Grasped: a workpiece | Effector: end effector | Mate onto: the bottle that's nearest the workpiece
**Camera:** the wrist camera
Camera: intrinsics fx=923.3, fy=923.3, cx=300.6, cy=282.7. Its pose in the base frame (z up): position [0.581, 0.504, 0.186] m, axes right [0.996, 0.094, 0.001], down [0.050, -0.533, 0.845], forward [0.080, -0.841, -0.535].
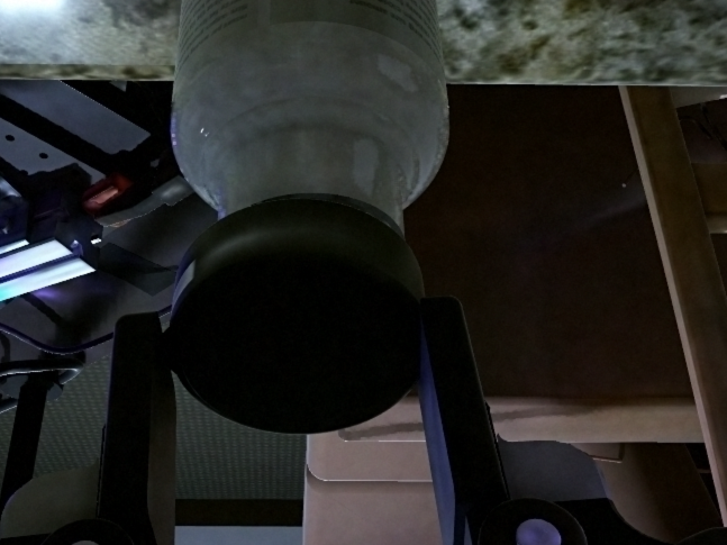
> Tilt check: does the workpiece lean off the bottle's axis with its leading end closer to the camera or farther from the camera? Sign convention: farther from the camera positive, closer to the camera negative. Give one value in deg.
14

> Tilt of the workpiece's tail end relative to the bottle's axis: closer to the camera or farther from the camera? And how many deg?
14° closer

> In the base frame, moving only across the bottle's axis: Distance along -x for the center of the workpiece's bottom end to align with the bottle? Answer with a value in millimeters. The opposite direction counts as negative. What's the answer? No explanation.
-1.9

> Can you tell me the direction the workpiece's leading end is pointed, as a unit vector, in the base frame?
[0.02, -0.25, -0.97]

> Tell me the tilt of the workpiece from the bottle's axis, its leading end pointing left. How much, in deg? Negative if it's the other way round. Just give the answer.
1

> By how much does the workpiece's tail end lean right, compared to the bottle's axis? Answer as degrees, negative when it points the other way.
1

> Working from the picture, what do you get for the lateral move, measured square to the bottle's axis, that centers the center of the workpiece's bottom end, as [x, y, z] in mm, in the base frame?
[1.9, 0.3, 0.0]
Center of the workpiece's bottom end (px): [299, 294]
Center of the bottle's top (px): [310, 250]
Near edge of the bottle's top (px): [311, 192]
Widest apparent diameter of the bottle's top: 188 px
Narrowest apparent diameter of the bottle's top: 106 px
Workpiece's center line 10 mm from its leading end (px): [299, 338]
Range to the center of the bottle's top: 15.5 cm
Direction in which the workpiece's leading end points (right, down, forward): [-0.01, -0.69, 0.73]
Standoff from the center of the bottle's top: 8.4 mm
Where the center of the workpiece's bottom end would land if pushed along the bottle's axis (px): [299, 251]
